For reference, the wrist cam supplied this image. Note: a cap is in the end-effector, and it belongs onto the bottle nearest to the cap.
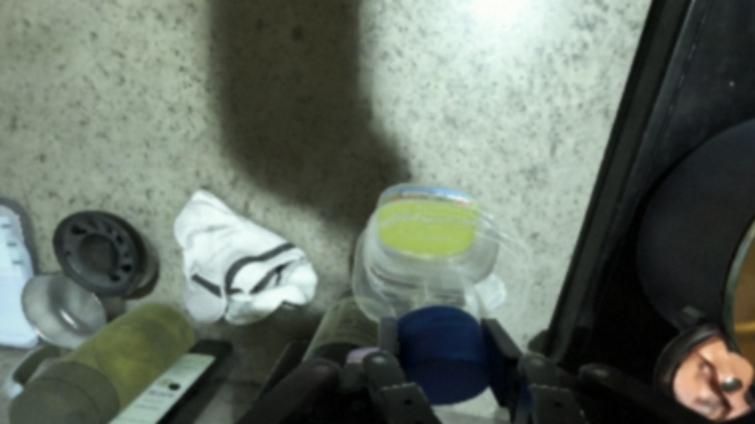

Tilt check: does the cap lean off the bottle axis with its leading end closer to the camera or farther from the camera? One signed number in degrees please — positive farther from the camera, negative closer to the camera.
-26
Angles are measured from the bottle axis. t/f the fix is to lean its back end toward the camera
true
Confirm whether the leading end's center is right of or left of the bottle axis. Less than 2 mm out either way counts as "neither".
Left
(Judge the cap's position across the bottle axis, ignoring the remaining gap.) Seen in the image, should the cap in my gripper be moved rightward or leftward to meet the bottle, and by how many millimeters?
Rightward, 9 mm
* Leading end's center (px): (434, 332)
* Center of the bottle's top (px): (451, 322)
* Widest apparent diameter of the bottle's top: 74 px
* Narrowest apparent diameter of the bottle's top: 65 px
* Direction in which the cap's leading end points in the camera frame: [-0.01, -0.71, 0.70]
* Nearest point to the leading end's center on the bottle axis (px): (453, 332)
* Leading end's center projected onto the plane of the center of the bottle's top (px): (433, 322)
